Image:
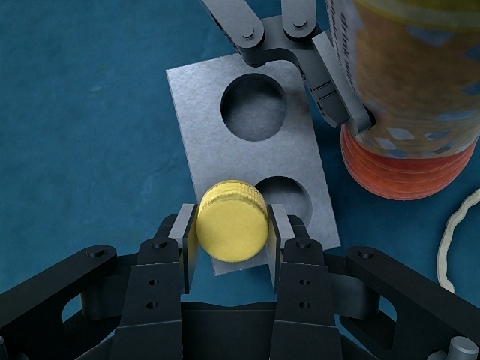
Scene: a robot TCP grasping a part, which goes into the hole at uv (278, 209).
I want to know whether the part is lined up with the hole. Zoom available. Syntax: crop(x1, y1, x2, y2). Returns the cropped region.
crop(150, 40, 440, 330)
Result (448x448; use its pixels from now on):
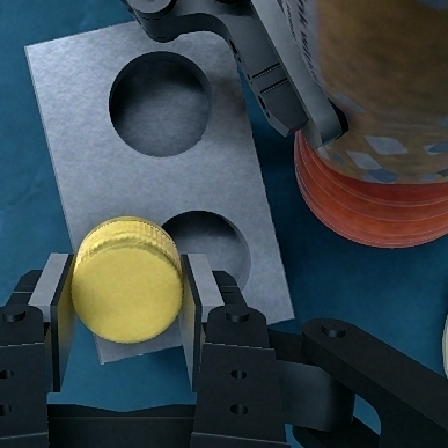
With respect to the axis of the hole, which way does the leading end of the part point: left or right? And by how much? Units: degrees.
0°
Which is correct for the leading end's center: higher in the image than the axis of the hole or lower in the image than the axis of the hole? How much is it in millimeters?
Higher, 0.3 mm
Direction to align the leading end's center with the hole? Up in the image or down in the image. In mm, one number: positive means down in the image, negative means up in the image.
+0.3
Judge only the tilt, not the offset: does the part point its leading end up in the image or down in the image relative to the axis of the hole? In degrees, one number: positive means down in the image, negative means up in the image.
-15
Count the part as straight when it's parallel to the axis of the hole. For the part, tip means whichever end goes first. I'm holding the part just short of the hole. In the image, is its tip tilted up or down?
Up
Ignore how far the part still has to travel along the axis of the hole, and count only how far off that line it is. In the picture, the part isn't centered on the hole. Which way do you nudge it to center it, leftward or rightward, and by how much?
Rightward, 22.2 mm
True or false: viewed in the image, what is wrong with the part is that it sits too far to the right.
False
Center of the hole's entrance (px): (198, 262)
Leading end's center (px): (128, 265)
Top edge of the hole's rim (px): (198, 210)
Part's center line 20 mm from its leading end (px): (127, 294)
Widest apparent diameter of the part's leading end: 103 px
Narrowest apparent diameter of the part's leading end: 96 px
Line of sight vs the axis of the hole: 9°
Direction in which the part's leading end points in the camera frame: [-0.01, -0.29, 0.96]
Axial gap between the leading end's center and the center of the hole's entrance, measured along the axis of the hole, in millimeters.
Hard to tell from nearly end-on: roughly 0 to 18 mm. A side view would help.
